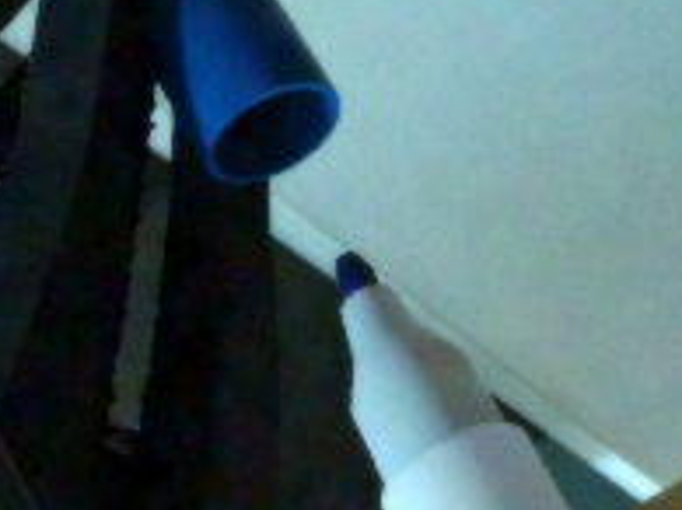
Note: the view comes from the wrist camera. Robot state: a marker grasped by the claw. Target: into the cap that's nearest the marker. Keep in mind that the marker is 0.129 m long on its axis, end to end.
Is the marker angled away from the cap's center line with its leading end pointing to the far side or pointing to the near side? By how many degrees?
8 deg to the far side

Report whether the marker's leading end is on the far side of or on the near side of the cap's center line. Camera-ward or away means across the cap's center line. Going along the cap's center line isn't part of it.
Far side

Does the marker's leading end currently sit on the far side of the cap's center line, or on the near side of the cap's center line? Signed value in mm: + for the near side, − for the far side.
-8.3

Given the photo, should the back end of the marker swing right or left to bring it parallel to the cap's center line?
Right

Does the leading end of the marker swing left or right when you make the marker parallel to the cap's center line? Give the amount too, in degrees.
3 deg left
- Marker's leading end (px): (343, 254)
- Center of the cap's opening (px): (274, 134)
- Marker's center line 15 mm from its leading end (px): (401, 367)
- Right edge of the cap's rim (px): (332, 100)
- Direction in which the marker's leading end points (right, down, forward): [-0.43, -0.77, 0.46]
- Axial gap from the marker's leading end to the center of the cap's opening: 11.5 mm
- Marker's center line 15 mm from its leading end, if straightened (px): (412, 370)
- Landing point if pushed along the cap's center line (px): (293, 170)
